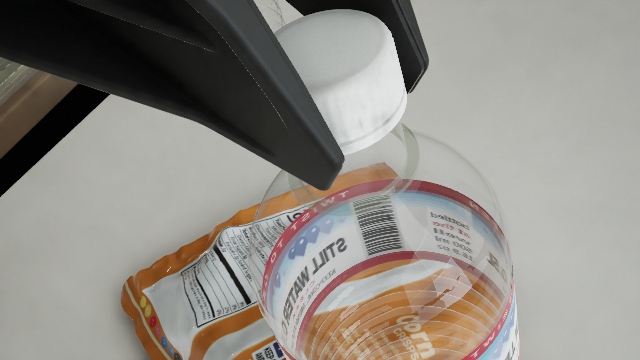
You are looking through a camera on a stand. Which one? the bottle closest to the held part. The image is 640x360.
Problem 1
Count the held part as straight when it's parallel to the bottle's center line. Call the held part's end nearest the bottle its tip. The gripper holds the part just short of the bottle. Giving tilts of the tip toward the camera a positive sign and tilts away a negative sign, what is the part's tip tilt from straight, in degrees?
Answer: +2°

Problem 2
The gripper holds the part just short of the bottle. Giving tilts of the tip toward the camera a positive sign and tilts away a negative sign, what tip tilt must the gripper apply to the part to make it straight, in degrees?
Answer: -2°

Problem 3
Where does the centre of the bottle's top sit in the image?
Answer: [351, 159]

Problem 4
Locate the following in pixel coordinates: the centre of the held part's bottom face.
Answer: [337, 107]

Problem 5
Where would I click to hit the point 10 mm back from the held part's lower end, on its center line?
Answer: [325, 69]

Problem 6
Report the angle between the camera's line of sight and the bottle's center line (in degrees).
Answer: 45

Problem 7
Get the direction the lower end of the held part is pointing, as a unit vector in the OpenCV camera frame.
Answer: [0.25, 0.68, 0.69]

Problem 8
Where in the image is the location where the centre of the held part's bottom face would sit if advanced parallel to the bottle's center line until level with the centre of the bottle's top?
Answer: [353, 160]

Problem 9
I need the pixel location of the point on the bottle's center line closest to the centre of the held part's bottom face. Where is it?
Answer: [335, 106]
